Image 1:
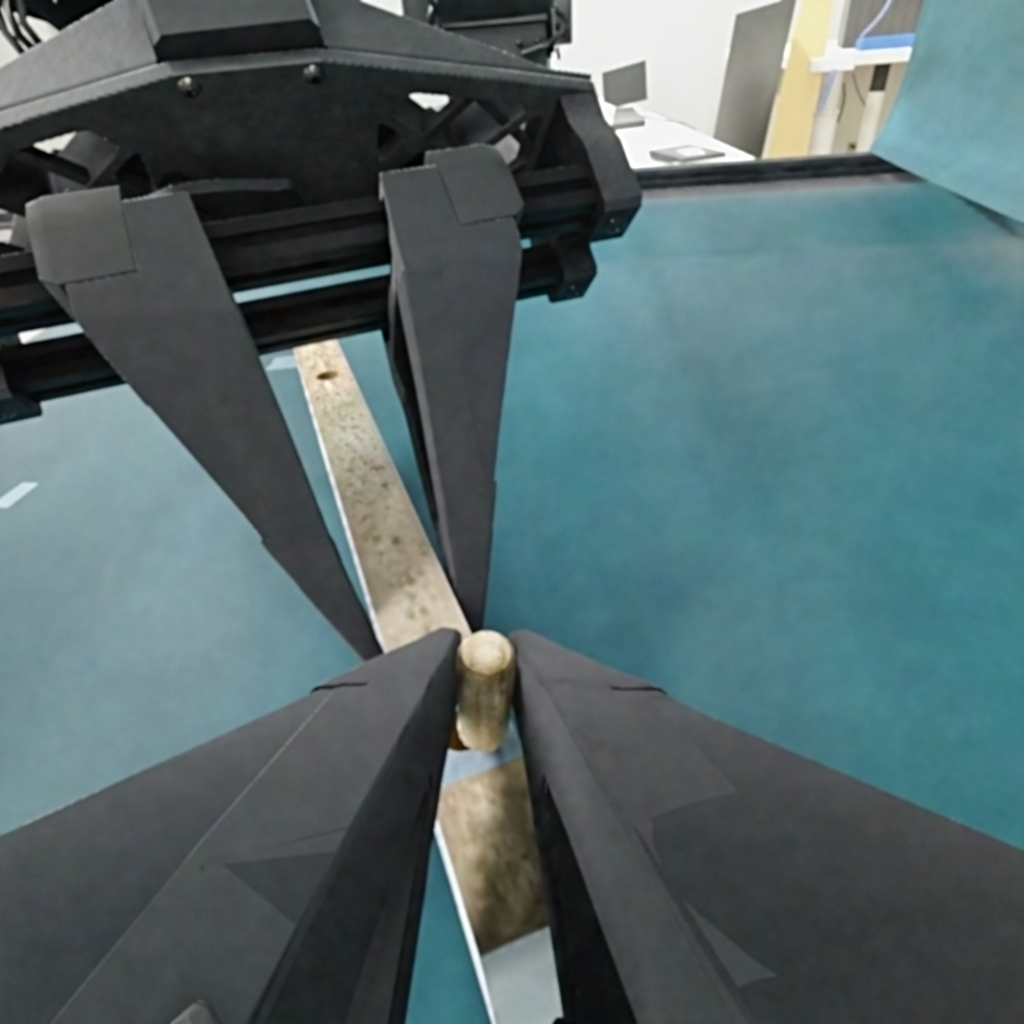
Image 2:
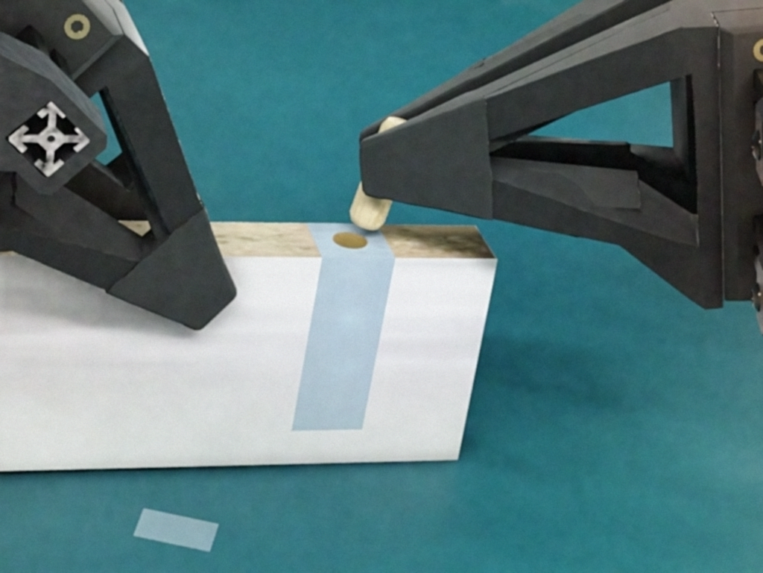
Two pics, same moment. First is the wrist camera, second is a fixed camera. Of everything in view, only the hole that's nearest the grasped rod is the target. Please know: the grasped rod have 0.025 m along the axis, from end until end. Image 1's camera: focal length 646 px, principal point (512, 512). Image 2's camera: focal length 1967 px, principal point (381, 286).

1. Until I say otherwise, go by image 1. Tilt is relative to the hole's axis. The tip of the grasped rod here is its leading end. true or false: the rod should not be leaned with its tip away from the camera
true
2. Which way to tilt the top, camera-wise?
Away from the camera.
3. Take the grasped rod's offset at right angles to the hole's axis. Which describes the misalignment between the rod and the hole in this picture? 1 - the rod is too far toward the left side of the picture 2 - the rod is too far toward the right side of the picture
2
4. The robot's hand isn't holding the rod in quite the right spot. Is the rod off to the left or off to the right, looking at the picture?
It's off to the right.
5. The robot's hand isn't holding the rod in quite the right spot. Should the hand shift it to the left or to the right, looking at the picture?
It should shift it to the left.
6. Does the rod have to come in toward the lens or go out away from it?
out
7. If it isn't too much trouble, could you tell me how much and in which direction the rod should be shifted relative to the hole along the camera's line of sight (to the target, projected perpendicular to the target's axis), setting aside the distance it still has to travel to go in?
3.2 mm away from the camera
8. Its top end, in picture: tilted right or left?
right
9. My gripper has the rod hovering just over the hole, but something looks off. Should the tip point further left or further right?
Further right.
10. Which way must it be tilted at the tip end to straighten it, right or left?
right
